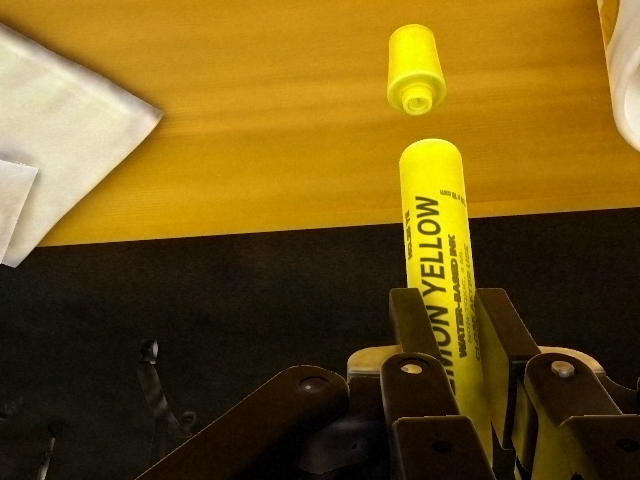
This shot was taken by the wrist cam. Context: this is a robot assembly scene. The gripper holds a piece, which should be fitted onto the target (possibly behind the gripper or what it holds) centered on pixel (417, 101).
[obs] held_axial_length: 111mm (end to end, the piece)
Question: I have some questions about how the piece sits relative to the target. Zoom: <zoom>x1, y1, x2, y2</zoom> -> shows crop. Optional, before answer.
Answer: <zoom>350, 70, 530, 250</zoom>
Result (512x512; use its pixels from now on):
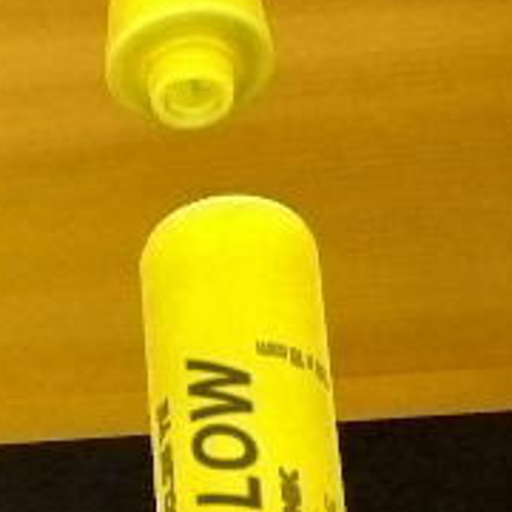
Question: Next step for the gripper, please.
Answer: Shift the piece 2.0 mm to the left and 2.6 mm nearer to the camera. Then slide it straight on.
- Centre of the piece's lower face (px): (227, 249)
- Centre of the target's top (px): (191, 90)
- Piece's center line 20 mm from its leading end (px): (241, 403)
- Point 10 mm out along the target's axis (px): (198, 157)
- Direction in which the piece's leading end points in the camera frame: [0.02, -0.83, 0.56]
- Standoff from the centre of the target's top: 21.1 mm
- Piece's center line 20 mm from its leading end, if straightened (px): (243, 403)
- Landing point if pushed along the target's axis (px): (212, 105)
